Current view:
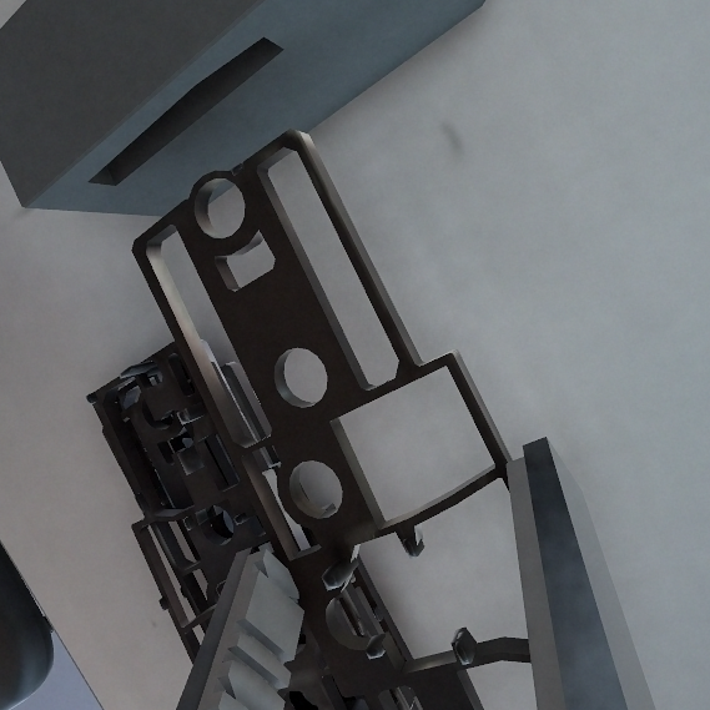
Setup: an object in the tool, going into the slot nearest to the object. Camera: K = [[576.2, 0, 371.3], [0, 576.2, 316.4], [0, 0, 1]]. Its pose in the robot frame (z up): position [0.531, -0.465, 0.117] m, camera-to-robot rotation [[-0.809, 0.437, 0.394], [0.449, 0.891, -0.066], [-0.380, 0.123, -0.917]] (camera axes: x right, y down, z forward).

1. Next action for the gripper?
It's lined up and straight, so slide it straight in.
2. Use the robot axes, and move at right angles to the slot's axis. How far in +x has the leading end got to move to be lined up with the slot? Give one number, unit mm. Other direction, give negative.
-0.3
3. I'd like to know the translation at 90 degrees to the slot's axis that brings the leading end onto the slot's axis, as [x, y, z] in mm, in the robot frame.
[-0.3, 0.0, 0.0]
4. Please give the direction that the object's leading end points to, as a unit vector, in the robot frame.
[0.00, -1.00, 0.00]
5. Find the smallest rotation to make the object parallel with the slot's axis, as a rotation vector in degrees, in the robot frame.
[0, 0, 0]
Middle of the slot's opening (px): [178, 118]
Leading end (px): [206, 179]
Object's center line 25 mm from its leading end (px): [270, 311]
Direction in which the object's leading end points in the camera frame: [-0.44, -0.89, 0.07]
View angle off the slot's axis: 62°
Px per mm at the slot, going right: 6.0
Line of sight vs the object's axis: 67°
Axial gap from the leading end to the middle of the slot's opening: 11.6 mm
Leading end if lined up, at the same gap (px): [207, 178]
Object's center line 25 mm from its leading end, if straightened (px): [270, 311]
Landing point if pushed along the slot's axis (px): [176, 119]
